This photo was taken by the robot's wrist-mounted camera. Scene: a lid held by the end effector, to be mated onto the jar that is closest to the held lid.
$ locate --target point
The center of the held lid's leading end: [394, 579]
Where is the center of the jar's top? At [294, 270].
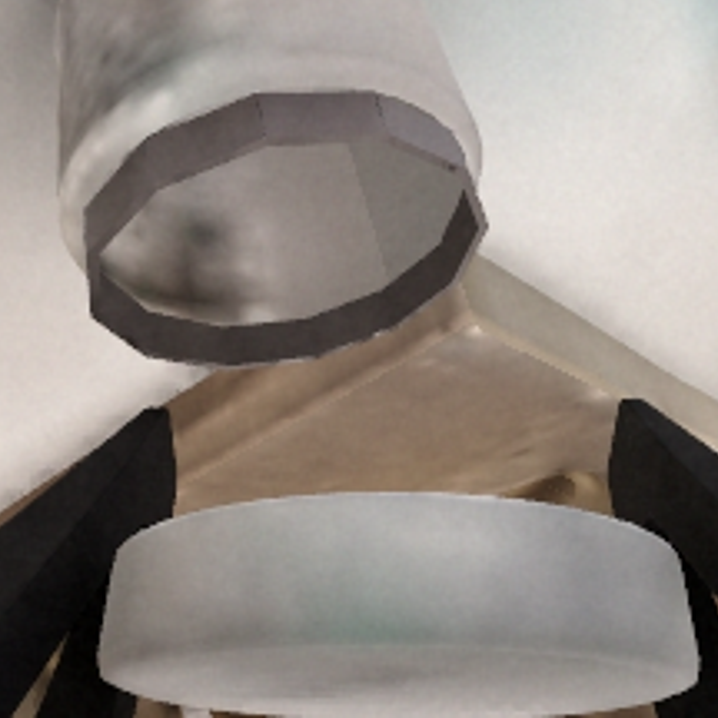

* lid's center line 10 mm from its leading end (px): [395, 683]
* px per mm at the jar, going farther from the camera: 4.0
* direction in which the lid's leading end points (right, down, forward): [0.01, -0.79, 0.61]
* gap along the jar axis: 39.3 mm
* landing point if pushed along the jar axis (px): [323, 283]
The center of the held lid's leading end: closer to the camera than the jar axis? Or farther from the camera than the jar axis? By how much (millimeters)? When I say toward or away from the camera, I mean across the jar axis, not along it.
5.0 mm farther
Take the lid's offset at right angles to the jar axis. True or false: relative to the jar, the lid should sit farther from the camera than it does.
False
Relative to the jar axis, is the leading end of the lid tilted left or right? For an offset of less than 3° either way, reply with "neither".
right
